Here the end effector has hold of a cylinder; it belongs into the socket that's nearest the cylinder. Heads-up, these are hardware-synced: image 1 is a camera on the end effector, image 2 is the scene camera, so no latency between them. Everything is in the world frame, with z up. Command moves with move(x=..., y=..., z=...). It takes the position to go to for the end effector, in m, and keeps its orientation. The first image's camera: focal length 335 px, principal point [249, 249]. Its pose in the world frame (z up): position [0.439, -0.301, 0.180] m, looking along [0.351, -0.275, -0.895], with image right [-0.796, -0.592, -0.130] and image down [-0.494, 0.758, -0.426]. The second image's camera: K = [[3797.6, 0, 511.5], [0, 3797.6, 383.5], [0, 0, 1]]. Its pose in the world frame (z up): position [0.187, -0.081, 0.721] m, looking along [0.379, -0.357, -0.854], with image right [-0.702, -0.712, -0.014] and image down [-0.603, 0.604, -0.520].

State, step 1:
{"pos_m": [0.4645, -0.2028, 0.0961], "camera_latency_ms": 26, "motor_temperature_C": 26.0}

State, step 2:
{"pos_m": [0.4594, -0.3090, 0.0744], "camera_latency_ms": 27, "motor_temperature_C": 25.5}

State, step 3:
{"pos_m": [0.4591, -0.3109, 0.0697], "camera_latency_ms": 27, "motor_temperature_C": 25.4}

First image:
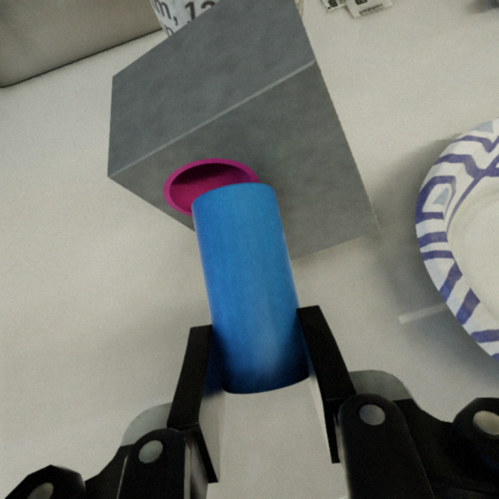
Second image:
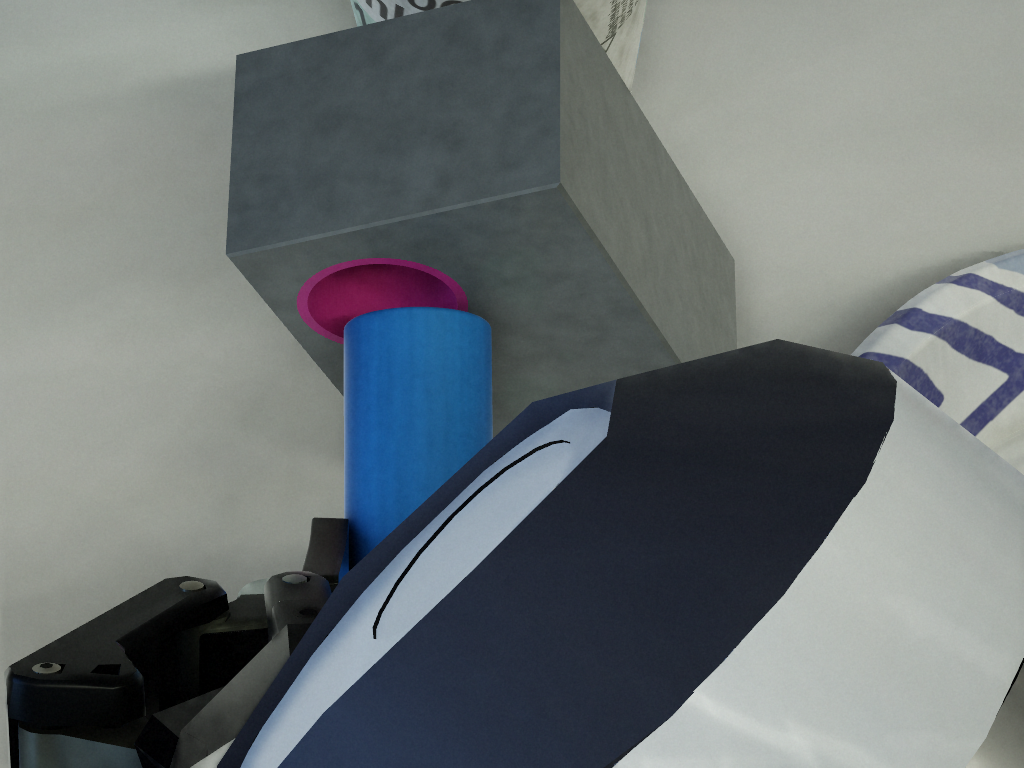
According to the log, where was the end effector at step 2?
[0.4594, -0.3090, 0.0744]
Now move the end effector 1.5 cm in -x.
move(x=0.4441, y=-0.3109, z=0.0697)
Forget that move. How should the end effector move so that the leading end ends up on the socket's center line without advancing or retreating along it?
move(x=0.4641, y=-0.3058, z=0.0684)
